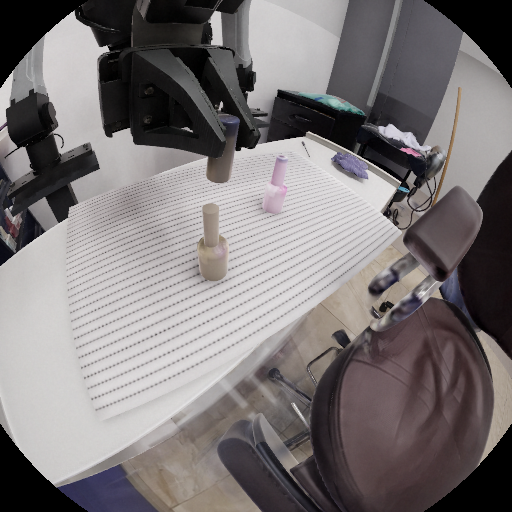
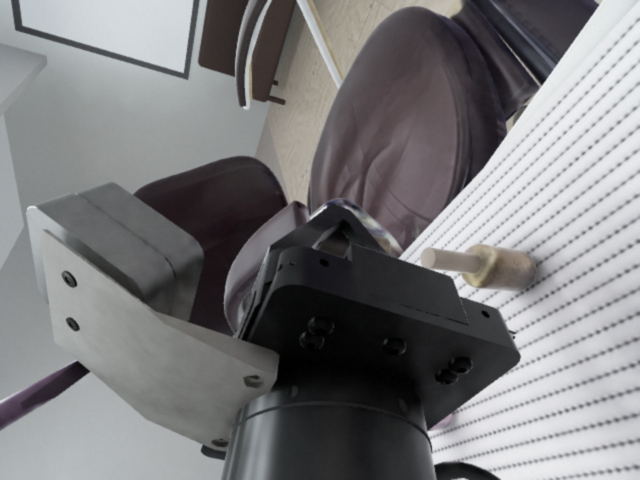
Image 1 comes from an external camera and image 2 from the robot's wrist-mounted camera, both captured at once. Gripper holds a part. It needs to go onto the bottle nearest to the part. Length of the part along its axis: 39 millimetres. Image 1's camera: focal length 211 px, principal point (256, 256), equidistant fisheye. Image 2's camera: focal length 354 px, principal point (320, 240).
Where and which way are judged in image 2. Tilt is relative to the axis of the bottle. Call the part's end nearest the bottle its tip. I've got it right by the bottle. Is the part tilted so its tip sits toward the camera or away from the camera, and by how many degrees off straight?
Tip toward the camera, 5°
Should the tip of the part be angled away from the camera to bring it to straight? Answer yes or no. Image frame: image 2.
yes
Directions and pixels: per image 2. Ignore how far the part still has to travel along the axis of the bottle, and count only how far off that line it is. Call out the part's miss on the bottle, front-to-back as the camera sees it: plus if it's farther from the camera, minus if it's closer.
+4.8 mm
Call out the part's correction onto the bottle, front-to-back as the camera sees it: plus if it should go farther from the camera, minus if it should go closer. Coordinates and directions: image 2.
-4.8 mm
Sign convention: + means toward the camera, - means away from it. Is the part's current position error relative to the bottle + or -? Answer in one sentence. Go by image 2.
The error is -.
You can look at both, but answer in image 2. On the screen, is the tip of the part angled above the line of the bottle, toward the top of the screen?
No
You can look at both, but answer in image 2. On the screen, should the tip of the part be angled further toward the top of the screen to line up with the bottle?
Yes
